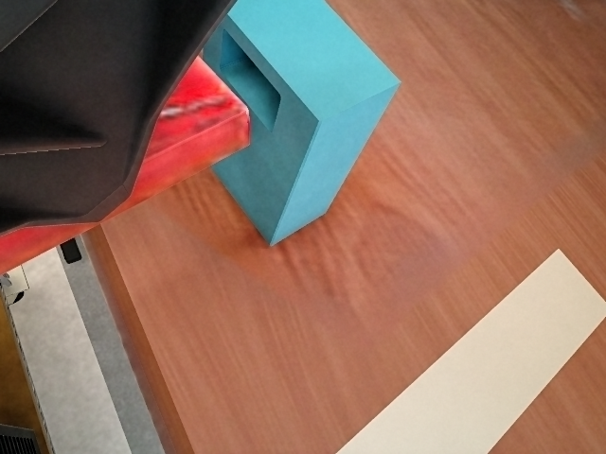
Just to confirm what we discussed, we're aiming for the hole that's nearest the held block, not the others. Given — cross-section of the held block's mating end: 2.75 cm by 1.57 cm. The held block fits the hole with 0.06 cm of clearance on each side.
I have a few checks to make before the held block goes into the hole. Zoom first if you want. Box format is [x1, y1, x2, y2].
[90, 0, 320, 230]
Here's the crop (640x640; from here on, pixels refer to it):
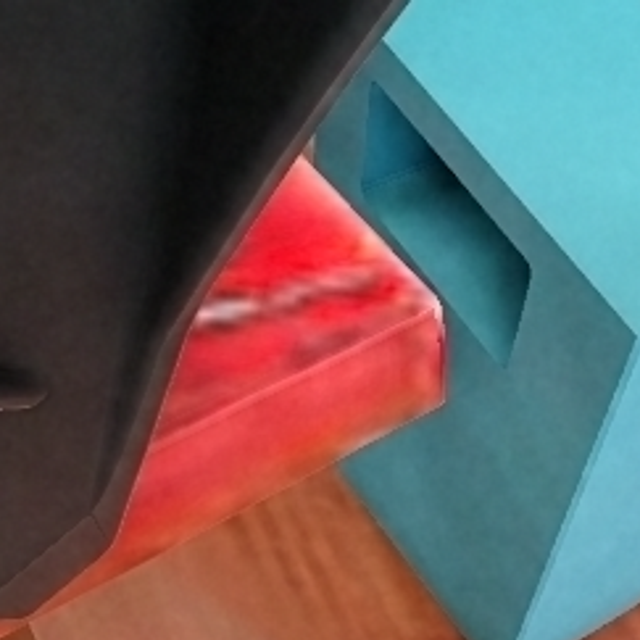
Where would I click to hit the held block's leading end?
(374, 274)
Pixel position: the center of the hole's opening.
(440, 228)
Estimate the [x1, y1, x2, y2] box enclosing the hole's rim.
[360, 75, 534, 373]
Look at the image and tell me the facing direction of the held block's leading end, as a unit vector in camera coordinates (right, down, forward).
[0.78, -0.50, 0.37]
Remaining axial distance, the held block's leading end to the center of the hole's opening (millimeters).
8.9 mm
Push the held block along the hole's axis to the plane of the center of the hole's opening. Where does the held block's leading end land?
(443, 246)
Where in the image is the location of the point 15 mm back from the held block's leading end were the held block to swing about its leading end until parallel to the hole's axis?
(248, 327)
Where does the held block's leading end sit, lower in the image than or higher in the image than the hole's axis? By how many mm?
1.8 mm lower
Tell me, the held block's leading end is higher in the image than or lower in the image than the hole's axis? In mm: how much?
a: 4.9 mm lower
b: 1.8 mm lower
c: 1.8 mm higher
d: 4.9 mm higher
b
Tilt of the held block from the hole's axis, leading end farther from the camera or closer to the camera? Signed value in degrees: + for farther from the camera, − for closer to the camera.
-3
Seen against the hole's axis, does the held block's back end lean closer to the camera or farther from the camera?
farther
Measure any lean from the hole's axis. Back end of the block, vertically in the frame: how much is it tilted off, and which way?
2°, down
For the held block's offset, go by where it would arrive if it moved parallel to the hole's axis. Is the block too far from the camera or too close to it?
Too far from the camera, by 1.0 mm.
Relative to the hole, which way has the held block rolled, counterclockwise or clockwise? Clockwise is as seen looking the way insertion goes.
counterclockwise
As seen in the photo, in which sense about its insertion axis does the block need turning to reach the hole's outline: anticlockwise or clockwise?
clockwise
